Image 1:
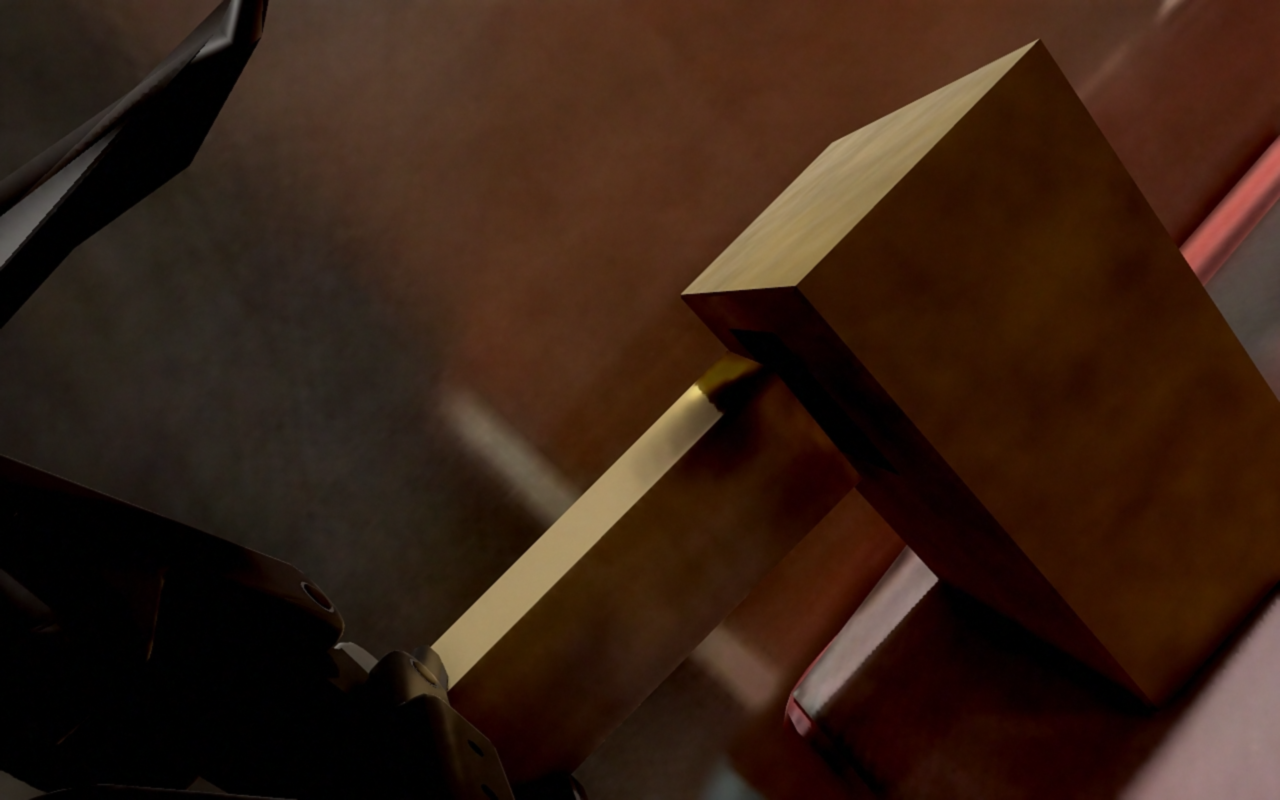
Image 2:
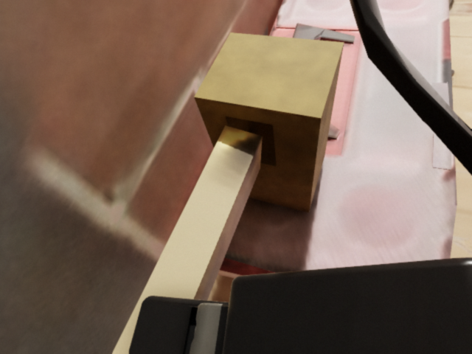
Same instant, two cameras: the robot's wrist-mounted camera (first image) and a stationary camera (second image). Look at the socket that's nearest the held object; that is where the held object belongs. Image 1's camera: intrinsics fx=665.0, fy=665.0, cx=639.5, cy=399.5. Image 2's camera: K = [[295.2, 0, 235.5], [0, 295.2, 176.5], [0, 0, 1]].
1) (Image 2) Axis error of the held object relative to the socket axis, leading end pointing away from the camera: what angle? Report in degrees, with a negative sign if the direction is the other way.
0

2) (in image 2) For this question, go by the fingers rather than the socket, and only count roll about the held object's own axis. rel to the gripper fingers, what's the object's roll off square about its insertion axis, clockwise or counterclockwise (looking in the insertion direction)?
clockwise

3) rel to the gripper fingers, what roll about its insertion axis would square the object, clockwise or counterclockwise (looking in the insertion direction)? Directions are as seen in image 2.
counterclockwise

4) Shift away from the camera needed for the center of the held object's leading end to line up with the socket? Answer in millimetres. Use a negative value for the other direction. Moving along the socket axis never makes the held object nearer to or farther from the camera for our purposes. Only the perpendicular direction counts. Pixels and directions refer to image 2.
-3.0

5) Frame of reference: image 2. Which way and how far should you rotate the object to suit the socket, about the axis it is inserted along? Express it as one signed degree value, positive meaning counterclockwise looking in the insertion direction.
+7°

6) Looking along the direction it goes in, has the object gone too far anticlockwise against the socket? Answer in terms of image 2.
No

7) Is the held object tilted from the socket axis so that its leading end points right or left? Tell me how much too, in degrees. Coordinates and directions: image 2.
Right, 1 degree

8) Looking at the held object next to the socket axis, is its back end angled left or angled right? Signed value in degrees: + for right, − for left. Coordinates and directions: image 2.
-1
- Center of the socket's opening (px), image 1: (809, 398)
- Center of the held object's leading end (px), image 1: (794, 412)
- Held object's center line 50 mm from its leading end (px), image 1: (624, 582)
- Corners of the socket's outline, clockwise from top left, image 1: (727, 328), (774, 332), (902, 477), (837, 449)
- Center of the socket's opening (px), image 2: (252, 143)
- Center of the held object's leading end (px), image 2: (244, 148)
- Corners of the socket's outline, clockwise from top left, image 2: (225, 116), (272, 124), (276, 166), (237, 157)
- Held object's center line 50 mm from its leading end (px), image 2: (208, 229)
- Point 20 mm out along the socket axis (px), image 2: (240, 173)
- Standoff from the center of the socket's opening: 3.4 mm
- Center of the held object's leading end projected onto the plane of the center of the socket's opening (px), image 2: (246, 143)
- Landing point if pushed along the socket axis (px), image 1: (806, 401)

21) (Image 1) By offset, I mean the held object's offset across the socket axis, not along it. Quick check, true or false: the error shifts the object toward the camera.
False

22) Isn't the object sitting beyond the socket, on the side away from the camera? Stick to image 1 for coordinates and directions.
Yes
